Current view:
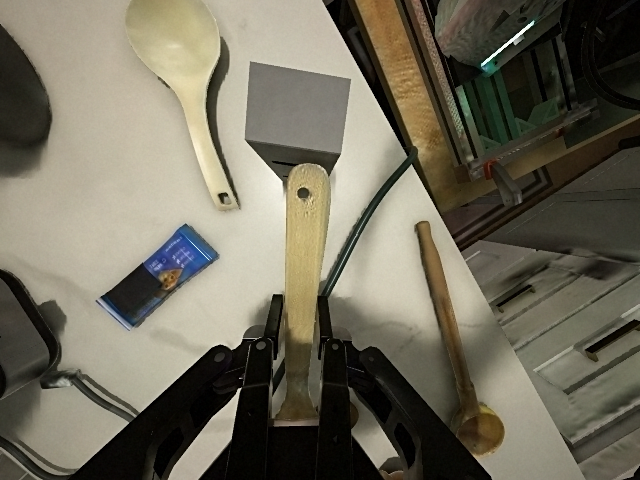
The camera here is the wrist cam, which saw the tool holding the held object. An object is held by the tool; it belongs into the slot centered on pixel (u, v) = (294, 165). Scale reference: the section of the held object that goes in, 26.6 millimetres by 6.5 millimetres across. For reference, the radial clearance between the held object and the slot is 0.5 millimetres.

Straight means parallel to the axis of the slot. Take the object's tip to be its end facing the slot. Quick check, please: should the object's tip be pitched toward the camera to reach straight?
No
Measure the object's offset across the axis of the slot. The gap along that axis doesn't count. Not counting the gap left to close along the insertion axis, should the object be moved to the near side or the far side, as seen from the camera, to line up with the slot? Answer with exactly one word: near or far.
far
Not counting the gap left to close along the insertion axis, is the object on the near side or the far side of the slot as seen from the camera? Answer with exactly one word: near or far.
near
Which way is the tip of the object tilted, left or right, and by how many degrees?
Left, 4.1 degrees
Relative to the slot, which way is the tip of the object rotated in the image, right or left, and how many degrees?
Left, 4.1 degrees
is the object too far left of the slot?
no
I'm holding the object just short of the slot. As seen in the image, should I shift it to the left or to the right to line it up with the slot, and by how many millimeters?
To the left, 10.0 mm
